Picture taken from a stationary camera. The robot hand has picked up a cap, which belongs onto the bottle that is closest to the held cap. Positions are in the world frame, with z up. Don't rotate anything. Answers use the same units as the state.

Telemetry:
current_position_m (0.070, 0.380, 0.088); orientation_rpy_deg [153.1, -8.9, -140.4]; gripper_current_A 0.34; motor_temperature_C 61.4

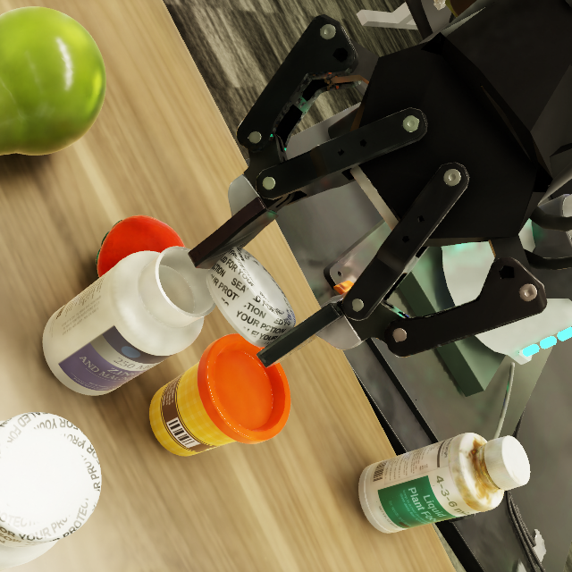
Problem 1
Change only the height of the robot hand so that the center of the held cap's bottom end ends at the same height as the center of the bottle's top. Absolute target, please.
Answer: (0.070, 0.380, 0.079)
